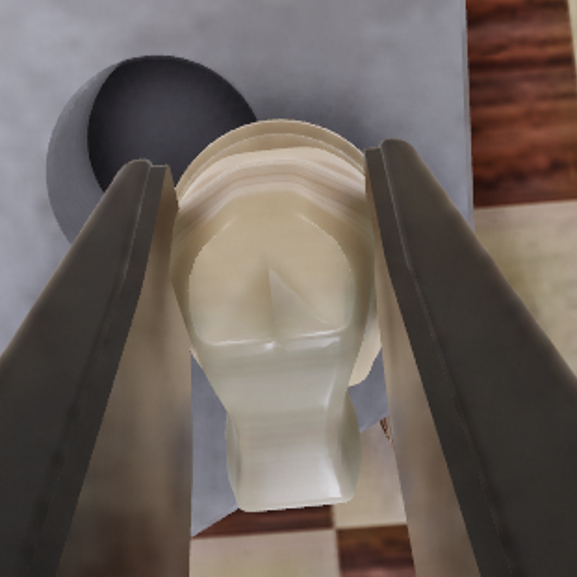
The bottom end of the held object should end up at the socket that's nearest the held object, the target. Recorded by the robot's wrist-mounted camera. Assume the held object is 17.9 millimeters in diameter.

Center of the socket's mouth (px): (156, 169)
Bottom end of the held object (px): (282, 238)
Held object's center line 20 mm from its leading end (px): (281, 306)
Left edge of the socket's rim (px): (45, 168)
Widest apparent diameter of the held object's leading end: 244 px
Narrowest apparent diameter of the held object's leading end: 233 px
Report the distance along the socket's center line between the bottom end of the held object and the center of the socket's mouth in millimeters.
Hard to tell from nearly end-on: about 2 to 16 mm. A side view would help.
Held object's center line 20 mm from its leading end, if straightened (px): (272, 299)
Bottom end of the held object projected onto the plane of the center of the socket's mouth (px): (285, 218)
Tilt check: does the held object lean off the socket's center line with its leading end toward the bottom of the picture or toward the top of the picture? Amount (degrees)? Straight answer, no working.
1 deg up
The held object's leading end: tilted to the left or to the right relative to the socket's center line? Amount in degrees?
1 deg left
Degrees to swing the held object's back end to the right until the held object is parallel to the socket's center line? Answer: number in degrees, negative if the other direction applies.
-1
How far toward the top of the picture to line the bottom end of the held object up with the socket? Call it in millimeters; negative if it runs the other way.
+3.7
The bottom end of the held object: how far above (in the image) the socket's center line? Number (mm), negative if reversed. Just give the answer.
-3.7
